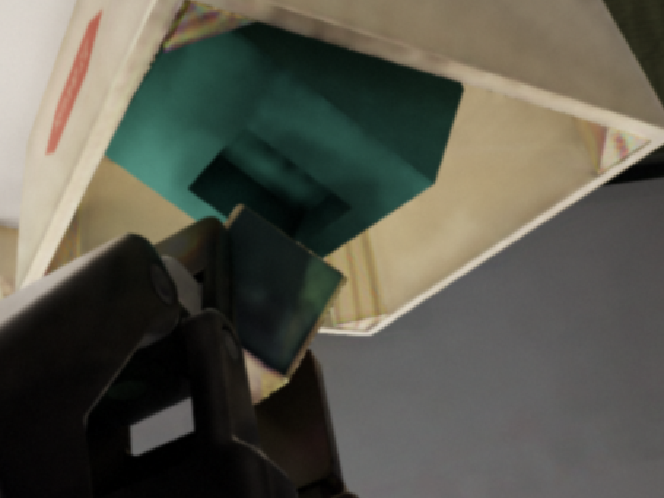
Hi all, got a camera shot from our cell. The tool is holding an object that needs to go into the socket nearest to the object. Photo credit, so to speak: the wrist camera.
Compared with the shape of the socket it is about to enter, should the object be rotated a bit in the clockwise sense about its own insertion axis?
Yes

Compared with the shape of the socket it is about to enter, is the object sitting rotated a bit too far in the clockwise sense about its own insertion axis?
No

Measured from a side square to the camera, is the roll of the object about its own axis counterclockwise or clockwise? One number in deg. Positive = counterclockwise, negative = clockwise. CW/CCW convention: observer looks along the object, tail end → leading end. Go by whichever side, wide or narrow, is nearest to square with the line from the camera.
-2

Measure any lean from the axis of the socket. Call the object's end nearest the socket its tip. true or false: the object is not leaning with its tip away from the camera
true

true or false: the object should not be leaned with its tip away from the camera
false

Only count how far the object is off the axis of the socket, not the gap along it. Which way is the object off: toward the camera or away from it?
Away from the camera, 1.7 mm.

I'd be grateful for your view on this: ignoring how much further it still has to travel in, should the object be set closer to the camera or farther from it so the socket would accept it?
closer

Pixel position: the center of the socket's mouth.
x=265, y=197

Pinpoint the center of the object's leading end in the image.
x=276, y=262

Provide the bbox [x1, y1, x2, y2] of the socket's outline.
[186, 125, 353, 258]

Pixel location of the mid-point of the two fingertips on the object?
x=233, y=305

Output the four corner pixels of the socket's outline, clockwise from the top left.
x=243, y=125, x=353, y=207, x=283, y=258, x=186, y=188

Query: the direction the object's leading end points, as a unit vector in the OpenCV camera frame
[0.52, -0.69, 0.50]

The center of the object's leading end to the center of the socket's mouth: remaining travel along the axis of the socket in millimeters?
14.7 mm

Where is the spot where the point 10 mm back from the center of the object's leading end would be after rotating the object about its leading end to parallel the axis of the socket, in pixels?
x=260, y=295

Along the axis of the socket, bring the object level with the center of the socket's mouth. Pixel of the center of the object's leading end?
x=297, y=218
